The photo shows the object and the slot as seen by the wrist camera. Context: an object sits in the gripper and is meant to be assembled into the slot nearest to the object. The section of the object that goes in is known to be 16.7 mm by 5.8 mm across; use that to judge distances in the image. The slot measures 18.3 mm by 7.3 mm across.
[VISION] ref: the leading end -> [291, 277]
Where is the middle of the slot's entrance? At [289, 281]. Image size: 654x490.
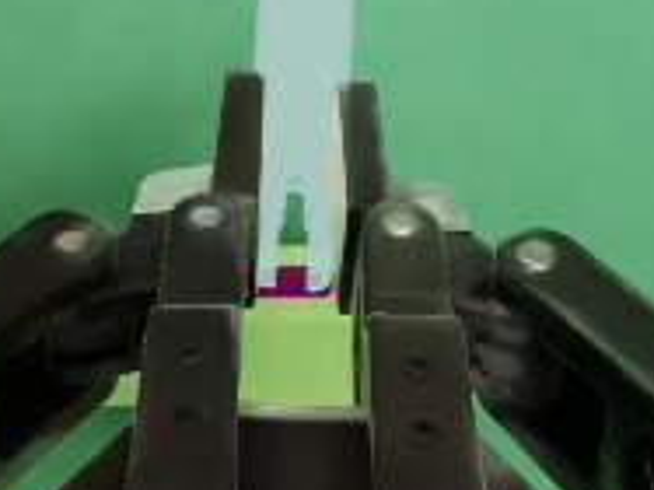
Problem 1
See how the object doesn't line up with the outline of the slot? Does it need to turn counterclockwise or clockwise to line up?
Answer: counterclockwise
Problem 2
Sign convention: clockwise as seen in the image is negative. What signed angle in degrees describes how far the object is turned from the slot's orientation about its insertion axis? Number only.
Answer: -6
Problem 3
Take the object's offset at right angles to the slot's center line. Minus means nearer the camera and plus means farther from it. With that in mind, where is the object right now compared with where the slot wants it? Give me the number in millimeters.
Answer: -6 mm
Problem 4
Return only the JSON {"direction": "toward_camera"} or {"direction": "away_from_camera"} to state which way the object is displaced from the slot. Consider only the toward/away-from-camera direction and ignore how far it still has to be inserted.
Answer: {"direction": "toward_camera"}
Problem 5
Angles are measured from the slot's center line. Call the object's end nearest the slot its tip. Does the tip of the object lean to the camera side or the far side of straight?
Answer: It leans to the camera side, by 9°.
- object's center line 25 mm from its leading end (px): [296, 187]
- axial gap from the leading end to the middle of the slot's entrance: 11 mm
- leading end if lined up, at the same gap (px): [291, 251]
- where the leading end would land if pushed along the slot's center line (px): [289, 307]
